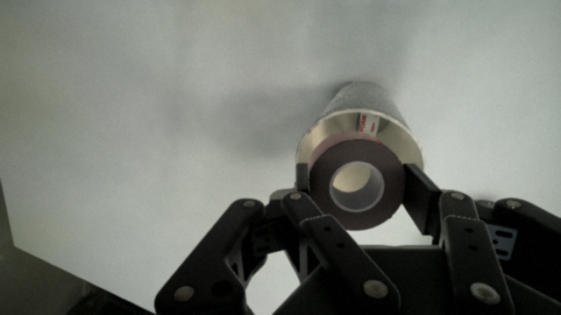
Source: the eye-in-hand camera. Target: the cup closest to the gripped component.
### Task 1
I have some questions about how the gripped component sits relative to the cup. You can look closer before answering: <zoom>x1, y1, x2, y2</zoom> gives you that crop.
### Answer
<zoom>240, 30, 480, 270</zoom>
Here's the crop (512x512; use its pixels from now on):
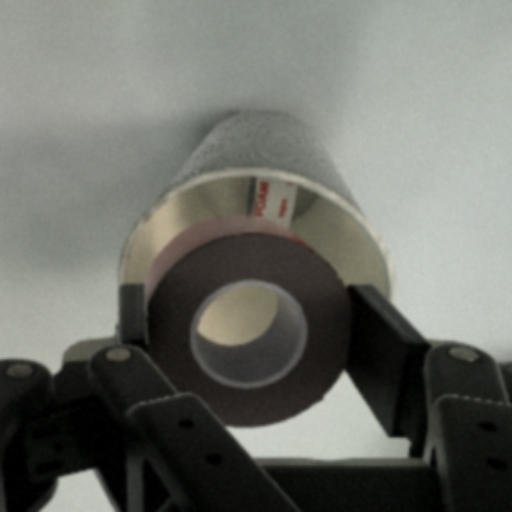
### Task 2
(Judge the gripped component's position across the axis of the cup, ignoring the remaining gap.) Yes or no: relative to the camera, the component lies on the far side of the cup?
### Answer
No
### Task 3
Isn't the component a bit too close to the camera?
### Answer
Yes
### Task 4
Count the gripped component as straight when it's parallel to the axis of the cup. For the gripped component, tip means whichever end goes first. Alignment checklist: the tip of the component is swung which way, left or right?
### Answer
left
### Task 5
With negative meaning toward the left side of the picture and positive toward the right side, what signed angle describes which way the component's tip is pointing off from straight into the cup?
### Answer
-11°
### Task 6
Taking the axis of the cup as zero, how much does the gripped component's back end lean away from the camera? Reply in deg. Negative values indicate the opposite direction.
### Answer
-12
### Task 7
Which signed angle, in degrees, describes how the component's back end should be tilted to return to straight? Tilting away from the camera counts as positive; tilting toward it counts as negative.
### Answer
+12°
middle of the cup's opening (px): [249, 294]
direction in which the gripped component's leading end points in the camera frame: [0.06, -0.26, 0.96]
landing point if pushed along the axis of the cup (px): [238, 265]
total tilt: 17 degrees
